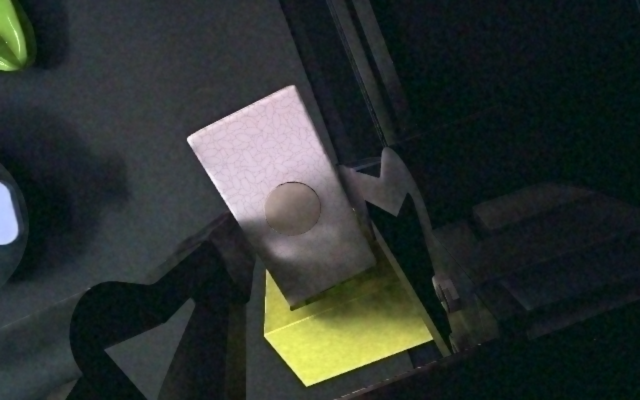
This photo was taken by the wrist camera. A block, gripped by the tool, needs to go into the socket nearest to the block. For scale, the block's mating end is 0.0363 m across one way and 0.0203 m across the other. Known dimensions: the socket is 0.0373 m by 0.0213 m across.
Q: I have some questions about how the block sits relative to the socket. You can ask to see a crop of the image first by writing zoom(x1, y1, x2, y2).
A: zoom(120, 50, 470, 400)
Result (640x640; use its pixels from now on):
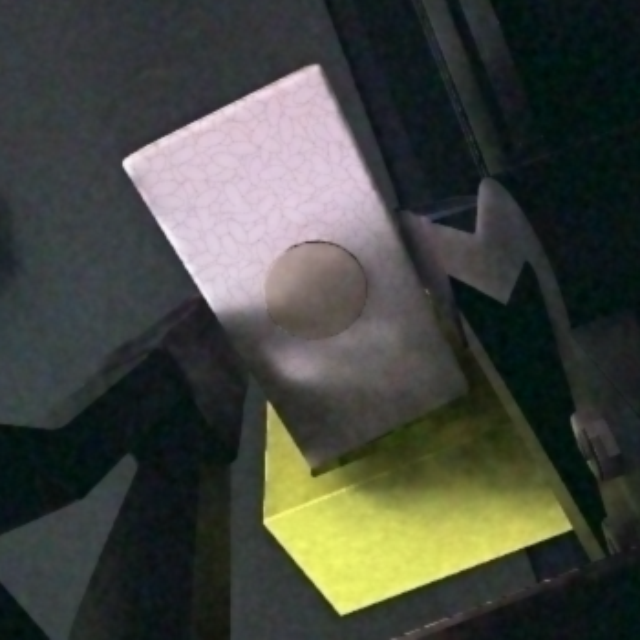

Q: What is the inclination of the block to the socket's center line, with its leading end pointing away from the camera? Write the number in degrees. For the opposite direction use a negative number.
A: -8.8

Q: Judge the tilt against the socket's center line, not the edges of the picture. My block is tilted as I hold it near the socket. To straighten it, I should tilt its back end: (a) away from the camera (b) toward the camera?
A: b

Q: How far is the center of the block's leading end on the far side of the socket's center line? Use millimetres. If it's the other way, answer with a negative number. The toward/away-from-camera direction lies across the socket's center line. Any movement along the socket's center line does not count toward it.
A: -2

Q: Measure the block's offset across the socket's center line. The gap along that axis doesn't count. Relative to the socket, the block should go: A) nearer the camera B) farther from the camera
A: B

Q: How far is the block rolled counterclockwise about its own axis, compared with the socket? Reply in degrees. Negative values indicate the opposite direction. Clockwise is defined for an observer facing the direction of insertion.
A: 6.9

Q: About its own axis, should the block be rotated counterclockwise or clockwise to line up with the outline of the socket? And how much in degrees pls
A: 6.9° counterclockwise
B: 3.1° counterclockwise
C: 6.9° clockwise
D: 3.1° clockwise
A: C

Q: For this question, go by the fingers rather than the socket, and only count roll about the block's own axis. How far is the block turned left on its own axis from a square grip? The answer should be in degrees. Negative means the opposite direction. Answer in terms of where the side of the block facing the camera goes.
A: -4.8
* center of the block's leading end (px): (382, 406)
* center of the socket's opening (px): (384, 411)
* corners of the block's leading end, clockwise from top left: (305, 418), (443, 349), (472, 392), (312, 473)
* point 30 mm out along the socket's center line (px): (327, 311)
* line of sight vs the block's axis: 57.3°
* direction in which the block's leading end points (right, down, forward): [0.42, 0.84, 0.35]
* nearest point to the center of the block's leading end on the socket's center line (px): (378, 401)
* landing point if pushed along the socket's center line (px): (388, 416)
